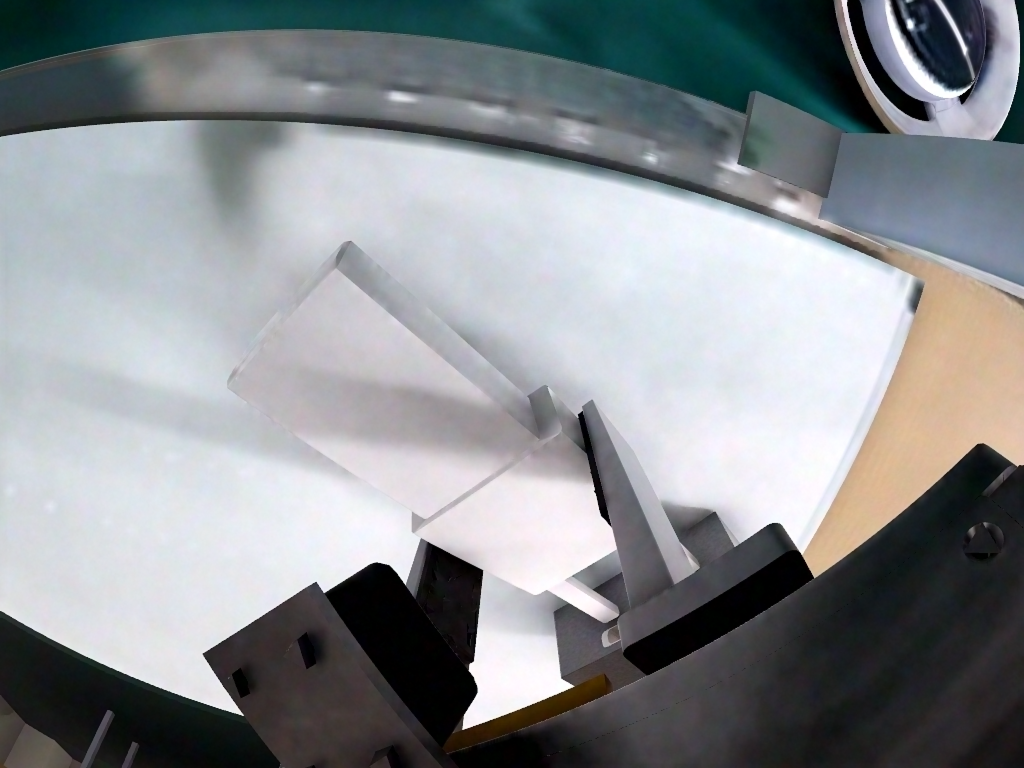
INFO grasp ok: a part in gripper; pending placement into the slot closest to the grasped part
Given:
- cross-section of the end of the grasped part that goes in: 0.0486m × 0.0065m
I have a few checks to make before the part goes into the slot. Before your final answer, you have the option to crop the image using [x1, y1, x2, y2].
[260, 160, 830, 730]
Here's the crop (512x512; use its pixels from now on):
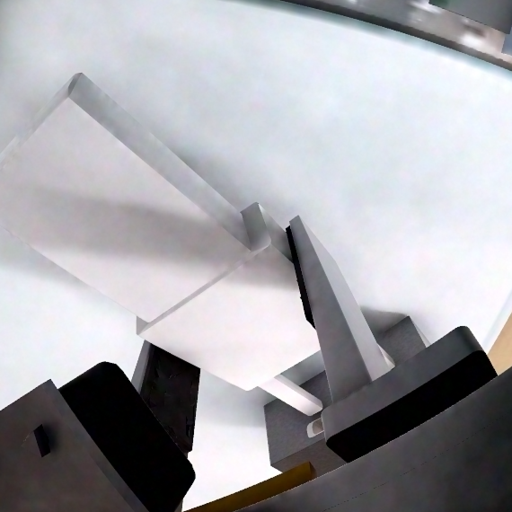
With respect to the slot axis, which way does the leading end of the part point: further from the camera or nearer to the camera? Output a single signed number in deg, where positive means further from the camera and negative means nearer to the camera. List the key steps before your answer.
If it were straight, the part would be seen about 43° from end-on
It's seen about 33° from end-on
Its rear end leans 43 - 33 = 10° nearer to the camera, so its leading end points further from the camera
So: 10
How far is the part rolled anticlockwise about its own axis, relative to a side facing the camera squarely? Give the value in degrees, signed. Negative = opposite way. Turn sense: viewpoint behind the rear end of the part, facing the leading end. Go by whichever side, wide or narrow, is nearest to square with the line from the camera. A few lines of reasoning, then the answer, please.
Across its leading end, its midline runs from [307, 412] to [393, 361]
Square to the camera, that would run from [318, 429] to [379, 345]
So it's rolled about 28° clockwise
So: -28
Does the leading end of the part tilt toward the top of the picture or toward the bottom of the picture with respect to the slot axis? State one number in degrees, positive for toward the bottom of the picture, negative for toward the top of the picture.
-4
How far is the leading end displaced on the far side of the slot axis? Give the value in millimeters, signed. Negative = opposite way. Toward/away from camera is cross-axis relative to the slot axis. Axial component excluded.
9.2
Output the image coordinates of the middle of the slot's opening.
[357, 404]
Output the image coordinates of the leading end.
[349, 388]
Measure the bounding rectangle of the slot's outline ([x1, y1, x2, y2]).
[311, 370, 406, 435]
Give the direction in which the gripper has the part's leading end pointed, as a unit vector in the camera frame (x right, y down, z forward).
[0.63, 0.59, 0.50]
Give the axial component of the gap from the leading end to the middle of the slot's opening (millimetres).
1.4 mm
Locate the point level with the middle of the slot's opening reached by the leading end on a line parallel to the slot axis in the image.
[351, 389]
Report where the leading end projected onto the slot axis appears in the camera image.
[355, 403]
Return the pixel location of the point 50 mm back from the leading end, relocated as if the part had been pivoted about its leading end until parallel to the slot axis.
[287, 332]
